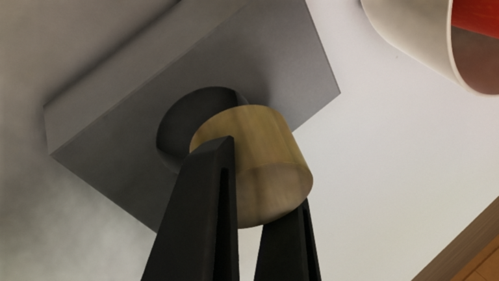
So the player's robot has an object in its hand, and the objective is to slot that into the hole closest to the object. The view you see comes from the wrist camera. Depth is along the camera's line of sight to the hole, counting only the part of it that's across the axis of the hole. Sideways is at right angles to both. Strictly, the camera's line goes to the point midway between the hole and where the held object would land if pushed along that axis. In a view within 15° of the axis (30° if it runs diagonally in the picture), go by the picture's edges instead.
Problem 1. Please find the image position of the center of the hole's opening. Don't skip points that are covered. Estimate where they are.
(207, 134)
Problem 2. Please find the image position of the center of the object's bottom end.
(239, 141)
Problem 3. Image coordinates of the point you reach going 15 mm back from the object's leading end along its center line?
(253, 180)
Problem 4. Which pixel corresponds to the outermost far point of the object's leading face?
(258, 164)
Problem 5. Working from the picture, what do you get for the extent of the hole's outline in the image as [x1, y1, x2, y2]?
[156, 86, 253, 176]
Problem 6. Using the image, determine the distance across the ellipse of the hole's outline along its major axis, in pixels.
105
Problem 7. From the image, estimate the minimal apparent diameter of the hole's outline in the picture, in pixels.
82
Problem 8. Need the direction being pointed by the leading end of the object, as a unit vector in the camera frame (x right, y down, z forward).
[-0.28, -0.73, 0.62]
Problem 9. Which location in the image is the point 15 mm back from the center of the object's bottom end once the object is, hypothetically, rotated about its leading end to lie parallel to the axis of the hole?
(262, 169)
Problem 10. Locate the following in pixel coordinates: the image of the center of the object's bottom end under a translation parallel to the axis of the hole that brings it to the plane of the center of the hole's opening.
(224, 123)
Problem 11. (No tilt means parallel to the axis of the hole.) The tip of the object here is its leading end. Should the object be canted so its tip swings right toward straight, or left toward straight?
Left
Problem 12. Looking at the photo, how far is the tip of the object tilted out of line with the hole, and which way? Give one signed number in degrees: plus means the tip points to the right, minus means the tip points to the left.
15°
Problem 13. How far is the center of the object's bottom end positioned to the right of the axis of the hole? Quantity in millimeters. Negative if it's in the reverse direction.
7
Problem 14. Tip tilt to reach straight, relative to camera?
8° away from the camera.
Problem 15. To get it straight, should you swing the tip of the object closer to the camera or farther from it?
farther
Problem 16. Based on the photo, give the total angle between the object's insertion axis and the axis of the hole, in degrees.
17
